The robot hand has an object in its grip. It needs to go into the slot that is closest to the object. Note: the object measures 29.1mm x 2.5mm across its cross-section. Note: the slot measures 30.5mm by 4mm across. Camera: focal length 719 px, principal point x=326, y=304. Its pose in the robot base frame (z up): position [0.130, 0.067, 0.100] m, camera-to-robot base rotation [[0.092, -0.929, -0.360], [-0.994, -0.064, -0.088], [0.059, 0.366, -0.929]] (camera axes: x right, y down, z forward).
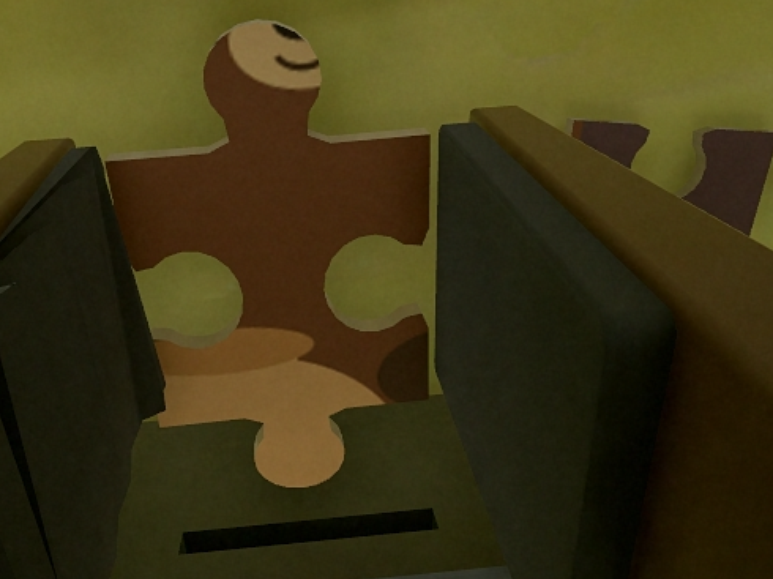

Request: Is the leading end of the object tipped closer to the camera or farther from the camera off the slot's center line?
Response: farther

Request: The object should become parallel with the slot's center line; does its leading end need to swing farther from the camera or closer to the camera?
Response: closer

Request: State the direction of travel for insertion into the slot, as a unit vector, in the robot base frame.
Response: [-0.99, -0.16, 0.00]

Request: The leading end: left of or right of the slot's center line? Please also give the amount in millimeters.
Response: left, 0.2 mm

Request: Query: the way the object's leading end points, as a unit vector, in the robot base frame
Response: [-0.98, -0.16, -0.10]

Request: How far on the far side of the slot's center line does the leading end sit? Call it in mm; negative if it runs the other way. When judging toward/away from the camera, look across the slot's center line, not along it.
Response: 0.3

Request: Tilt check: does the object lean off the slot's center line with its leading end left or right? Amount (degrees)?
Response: 0°

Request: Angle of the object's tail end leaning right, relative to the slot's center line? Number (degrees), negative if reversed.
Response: 0

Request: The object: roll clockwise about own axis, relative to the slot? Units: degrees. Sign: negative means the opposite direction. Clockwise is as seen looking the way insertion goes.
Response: -1

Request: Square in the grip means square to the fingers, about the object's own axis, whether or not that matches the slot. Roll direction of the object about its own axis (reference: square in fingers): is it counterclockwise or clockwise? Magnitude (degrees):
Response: counterclockwise, 1°
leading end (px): x=302, y=480
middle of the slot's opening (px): x=308, y=530
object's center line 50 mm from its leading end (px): x=256, y=21
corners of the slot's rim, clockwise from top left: x=182, y=532, x=432, y=507, x=438, y=529, x=178, y=554
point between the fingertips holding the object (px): x=286, y=268
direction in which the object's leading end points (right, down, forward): [0.06, 0.88, 0.46]
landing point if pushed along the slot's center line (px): x=307, y=529
